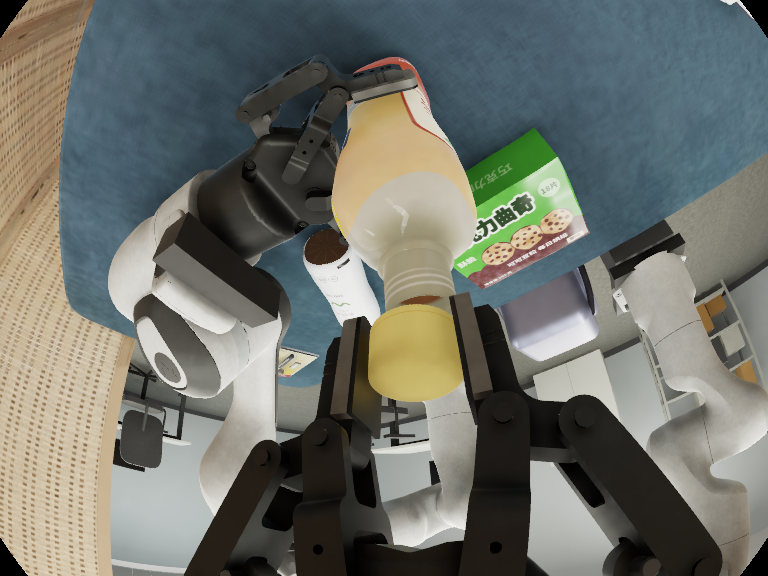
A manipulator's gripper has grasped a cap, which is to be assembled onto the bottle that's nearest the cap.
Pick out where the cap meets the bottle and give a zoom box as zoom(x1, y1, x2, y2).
zoom(310, 250, 500, 440)
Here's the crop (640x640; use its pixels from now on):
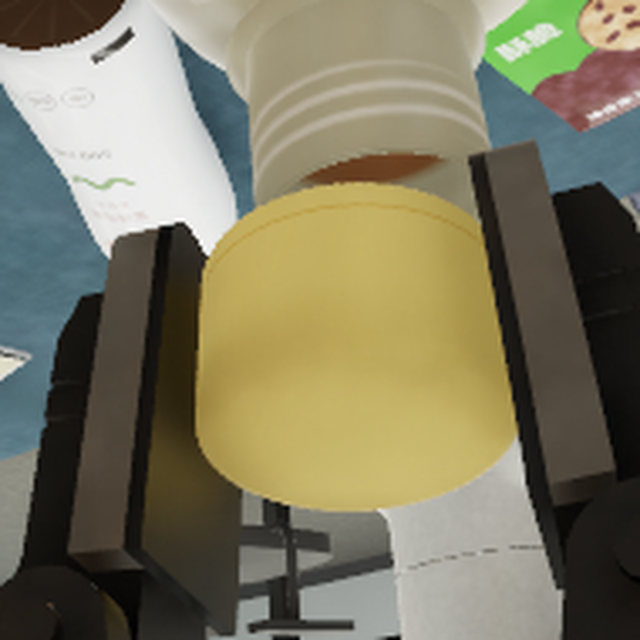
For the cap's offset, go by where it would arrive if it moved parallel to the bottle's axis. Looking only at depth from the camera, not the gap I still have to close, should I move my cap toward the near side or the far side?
Toward the near side.
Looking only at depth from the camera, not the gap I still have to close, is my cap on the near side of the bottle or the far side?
It's on the far side.
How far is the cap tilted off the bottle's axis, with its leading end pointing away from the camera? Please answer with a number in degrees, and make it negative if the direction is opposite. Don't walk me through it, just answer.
14.1
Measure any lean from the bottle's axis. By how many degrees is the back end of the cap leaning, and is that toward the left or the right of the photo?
2.7°, toward the left.
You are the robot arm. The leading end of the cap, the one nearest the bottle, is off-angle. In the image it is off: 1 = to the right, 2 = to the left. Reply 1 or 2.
1
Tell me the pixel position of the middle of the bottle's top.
[379, 213]
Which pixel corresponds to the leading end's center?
[352, 286]
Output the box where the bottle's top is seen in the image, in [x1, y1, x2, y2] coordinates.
[256, 145, 499, 269]
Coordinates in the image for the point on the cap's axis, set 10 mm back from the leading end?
[356, 366]
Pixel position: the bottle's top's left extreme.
[256, 229]
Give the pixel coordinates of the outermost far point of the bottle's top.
[384, 267]
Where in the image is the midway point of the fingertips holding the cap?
[349, 292]
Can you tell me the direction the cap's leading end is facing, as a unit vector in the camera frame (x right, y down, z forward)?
[0.02, -0.67, 0.74]
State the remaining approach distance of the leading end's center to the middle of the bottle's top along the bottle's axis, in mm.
7.4 mm
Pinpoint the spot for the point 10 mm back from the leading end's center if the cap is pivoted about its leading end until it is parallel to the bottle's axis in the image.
[363, 377]
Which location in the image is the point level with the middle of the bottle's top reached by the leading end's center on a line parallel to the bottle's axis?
[344, 223]
